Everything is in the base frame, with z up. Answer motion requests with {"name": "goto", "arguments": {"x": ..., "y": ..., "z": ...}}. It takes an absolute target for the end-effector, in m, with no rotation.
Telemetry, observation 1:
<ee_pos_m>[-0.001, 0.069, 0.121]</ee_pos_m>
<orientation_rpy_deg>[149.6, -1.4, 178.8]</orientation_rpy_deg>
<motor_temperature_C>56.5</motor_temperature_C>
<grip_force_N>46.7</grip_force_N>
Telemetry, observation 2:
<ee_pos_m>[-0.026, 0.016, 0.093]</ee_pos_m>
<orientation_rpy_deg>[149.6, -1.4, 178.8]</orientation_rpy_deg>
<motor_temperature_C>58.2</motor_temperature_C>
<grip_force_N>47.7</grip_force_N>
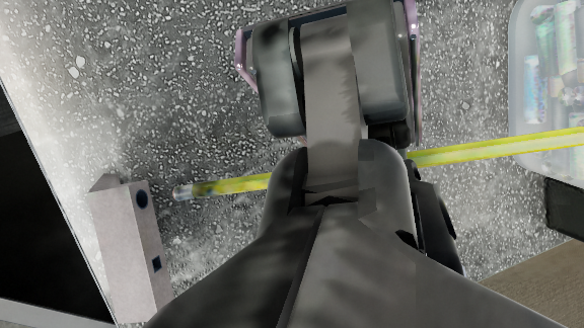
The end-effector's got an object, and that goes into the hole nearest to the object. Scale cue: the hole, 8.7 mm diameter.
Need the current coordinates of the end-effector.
[-0.026, 0.016, 0.093]

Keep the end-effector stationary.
{"name": "goto", "arguments": {"x": -0.026, "y": 0.016, "z": 0.093}}
